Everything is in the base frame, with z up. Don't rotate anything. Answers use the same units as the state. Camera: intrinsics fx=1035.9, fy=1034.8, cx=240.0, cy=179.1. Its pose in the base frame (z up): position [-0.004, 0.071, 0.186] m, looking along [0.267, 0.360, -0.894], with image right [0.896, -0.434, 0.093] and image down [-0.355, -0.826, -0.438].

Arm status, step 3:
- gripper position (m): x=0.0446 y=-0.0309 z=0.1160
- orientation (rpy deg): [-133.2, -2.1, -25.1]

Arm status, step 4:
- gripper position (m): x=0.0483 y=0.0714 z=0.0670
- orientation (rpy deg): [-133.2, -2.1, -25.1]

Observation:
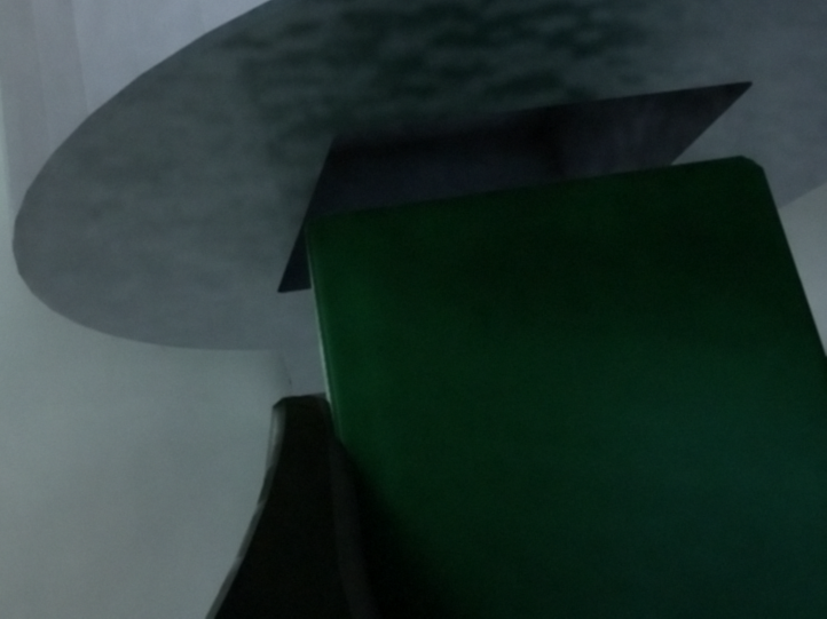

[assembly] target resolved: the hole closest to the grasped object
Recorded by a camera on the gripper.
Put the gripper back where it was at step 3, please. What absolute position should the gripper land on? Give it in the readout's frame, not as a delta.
x=0.0446 y=-0.0309 z=0.1160

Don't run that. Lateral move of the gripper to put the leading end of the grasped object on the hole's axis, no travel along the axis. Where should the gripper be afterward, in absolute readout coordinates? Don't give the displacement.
x=0.0504 y=0.0708 z=0.0626

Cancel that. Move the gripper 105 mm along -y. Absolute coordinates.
x=0.0483 y=-0.0336 z=0.0670

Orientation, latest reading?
[-133.2, -2.1, -25.1]
